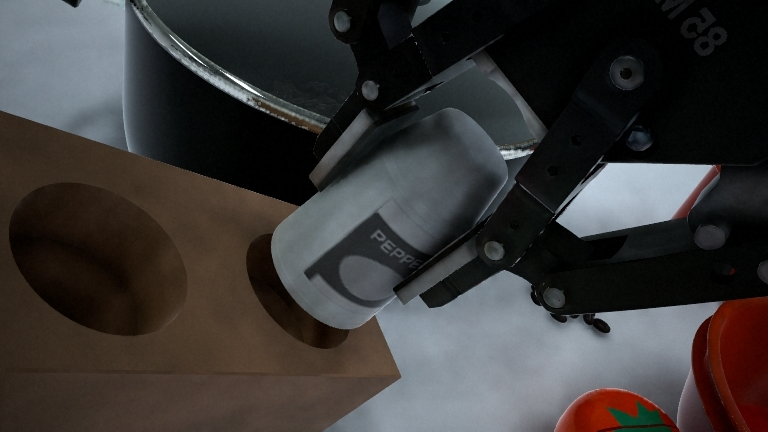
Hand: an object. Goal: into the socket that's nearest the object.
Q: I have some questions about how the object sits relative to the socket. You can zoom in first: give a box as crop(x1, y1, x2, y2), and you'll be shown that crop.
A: crop(180, 32, 580, 432)
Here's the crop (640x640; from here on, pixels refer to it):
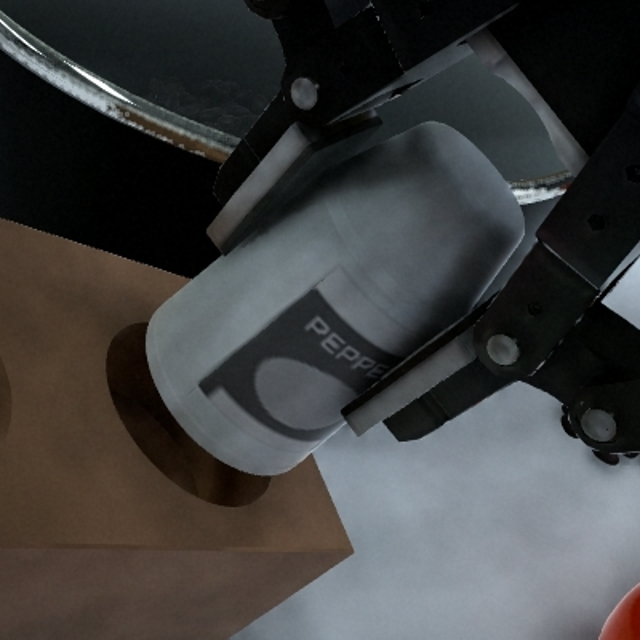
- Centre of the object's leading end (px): [230, 383]
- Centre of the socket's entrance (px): [194, 410]
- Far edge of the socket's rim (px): [235, 376]
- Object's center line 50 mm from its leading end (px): [397, 244]
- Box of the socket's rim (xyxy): [105, 322, 272, 506]
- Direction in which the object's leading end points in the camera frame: [-0.68, 0.57, 0.46]
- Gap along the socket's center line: 9.6 mm
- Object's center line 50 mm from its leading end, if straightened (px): [403, 240]
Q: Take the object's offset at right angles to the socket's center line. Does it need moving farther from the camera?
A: No.
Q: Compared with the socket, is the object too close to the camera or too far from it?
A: Too far
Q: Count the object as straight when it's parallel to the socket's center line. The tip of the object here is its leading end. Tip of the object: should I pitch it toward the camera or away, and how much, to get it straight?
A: Toward, 5°
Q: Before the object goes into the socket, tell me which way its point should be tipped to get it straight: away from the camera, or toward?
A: Toward
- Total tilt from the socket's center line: 5 degrees
